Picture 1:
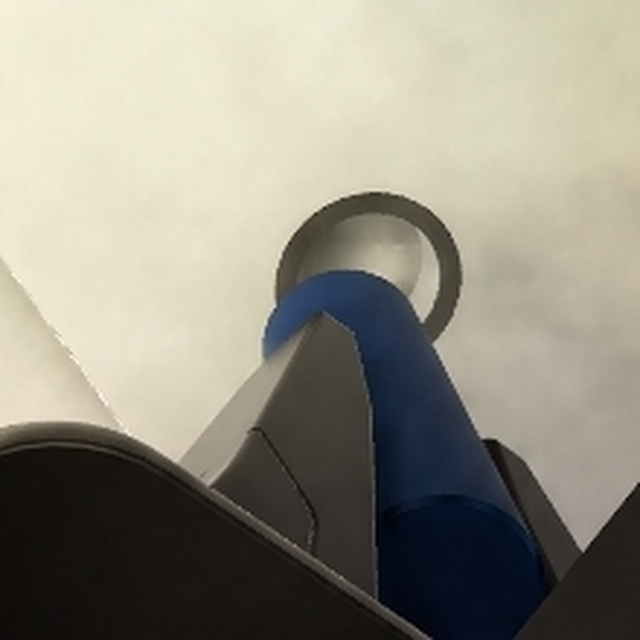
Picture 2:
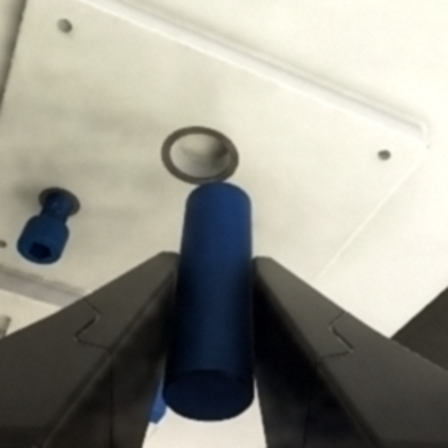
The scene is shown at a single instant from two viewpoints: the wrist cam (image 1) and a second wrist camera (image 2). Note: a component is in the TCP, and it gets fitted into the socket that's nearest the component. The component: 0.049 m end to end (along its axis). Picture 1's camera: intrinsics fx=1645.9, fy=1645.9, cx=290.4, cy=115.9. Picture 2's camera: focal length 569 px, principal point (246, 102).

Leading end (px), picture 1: (341, 343)
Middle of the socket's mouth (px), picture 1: (369, 284)
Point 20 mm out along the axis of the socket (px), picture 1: (414, 349)
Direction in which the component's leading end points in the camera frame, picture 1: [-0.11, -0.25, 0.96]
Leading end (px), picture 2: (218, 205)
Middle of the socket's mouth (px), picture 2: (199, 157)
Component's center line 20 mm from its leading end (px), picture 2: (215, 268)
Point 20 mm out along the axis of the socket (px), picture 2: (190, 209)
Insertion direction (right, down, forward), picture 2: [0.06, -0.59, 0.81]
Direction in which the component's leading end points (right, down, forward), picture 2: [0.00, -0.55, 0.84]
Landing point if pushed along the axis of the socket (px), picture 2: (226, 150)
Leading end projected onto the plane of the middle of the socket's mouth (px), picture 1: (301, 274)
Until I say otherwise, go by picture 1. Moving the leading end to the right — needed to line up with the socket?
Yes
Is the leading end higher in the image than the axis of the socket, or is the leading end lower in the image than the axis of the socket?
Higher
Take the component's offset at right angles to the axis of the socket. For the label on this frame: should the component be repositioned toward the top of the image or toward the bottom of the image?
Bottom
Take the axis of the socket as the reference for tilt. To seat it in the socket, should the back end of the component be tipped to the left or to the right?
right
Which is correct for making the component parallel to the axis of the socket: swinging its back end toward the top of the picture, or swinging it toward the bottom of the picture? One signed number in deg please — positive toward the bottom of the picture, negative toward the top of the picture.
0
